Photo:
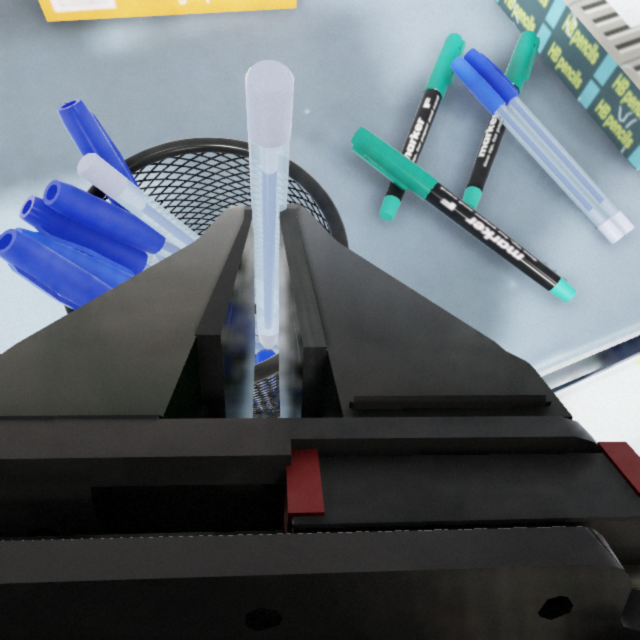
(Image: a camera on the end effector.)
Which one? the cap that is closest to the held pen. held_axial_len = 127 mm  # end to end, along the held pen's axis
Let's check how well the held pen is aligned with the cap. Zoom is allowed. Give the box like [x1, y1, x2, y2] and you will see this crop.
[210, 310, 310, 410]
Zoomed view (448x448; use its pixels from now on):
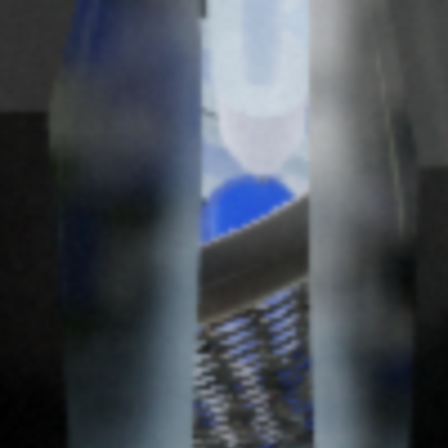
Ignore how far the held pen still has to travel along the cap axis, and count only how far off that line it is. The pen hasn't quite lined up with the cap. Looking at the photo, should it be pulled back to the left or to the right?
It should be pulled back to the left.
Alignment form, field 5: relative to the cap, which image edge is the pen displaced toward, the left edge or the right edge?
Right edge
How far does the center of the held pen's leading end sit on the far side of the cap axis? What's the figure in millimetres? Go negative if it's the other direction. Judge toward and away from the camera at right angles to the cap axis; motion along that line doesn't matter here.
-2.9
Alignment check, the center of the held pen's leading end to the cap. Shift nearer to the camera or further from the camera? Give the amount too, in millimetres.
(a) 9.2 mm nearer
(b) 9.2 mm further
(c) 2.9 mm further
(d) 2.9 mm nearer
c
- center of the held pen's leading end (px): (262, 182)
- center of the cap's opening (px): (252, 223)
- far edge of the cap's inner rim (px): (251, 182)
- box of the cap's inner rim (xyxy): [210, 183, 294, 263]
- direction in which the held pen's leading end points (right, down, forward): [-0.09, 0.38, 0.92]
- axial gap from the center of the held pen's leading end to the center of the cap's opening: 19.1 mm
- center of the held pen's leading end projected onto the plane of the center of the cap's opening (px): (263, 254)
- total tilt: 0 degrees
